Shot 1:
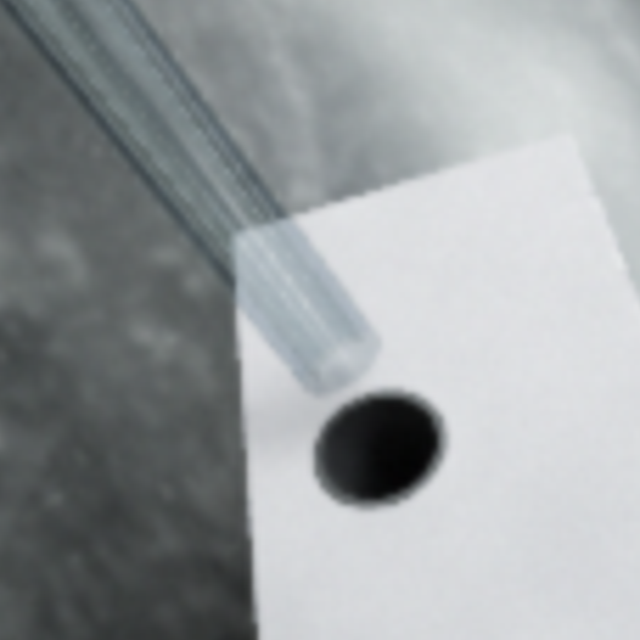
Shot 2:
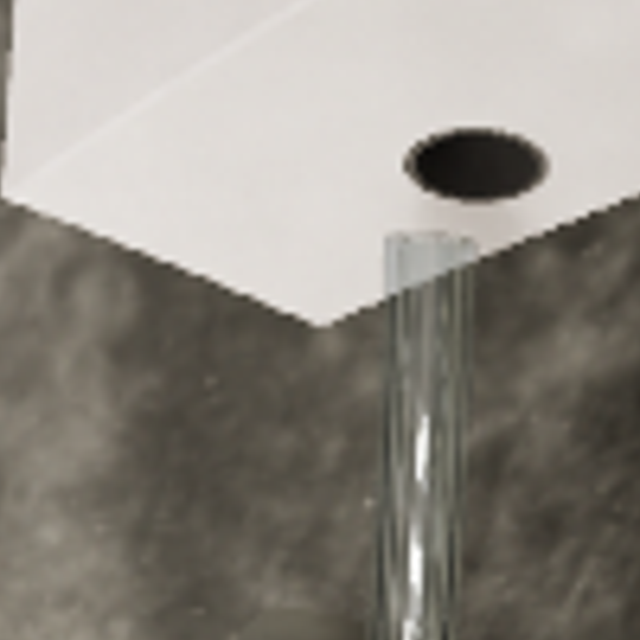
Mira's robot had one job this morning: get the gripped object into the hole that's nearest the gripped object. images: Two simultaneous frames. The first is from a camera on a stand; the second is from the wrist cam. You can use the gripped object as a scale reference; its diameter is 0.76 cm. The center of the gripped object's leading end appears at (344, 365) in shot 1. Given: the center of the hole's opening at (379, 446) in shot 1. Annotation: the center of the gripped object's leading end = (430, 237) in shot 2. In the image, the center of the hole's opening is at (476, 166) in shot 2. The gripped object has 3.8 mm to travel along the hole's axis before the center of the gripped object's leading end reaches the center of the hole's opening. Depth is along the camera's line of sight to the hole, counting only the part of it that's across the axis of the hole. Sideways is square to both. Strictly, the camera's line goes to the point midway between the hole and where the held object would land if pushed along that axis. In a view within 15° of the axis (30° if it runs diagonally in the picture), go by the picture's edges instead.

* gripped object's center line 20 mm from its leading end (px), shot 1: (197, 172)
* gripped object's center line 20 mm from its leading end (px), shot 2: (420, 477)
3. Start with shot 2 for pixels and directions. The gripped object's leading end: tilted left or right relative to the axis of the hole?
right
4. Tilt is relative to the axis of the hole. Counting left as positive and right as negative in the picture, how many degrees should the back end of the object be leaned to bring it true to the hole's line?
-4°
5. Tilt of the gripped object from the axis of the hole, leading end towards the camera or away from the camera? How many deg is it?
23° towards
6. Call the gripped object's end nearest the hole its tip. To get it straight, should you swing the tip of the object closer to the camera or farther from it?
farther
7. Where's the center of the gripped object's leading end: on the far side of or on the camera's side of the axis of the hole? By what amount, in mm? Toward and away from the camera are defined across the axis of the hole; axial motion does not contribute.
5 mm to the far side
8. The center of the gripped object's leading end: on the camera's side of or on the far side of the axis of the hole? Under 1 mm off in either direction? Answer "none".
far side
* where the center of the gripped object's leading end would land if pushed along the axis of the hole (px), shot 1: (357, 391)
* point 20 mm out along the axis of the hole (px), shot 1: (298, 289)
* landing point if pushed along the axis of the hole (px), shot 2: (429, 197)
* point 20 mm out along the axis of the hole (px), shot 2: (484, 389)
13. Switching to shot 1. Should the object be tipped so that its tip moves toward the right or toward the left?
Its tip should move toward the left.
